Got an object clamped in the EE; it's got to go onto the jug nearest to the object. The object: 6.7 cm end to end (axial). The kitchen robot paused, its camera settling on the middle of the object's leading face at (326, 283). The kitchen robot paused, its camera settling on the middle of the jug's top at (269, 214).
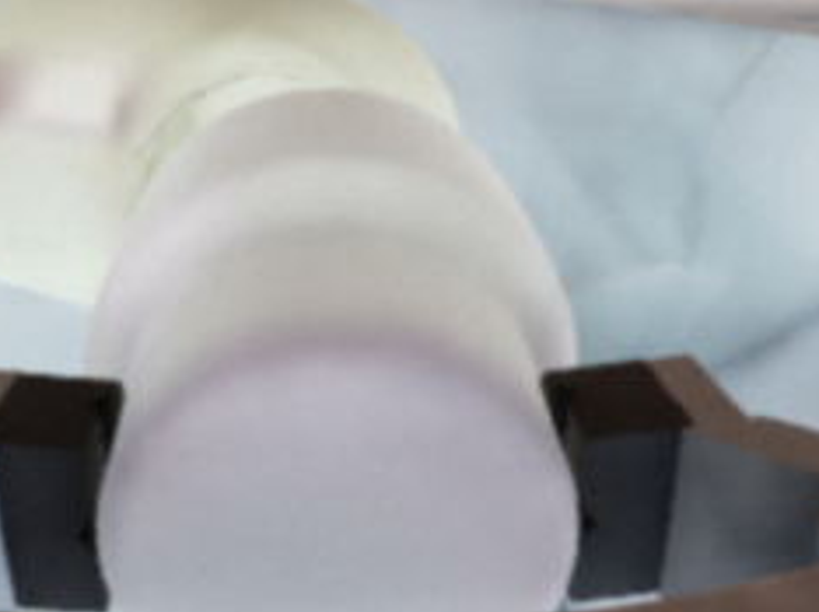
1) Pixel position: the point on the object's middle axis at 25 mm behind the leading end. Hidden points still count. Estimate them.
(330, 355)
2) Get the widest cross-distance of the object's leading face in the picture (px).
400
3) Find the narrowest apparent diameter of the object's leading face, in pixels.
365
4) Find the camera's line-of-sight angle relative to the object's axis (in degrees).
21
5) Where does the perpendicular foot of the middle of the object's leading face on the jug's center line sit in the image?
(322, 276)
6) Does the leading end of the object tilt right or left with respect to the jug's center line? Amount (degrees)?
13° right
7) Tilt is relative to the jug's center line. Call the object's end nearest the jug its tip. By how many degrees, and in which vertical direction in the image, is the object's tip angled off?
3° up
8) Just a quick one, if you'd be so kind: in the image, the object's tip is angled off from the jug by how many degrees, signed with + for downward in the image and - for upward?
-3°
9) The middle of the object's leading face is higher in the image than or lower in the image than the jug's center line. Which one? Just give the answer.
Lower
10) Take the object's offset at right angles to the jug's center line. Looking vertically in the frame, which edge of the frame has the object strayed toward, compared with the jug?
The bottom edge
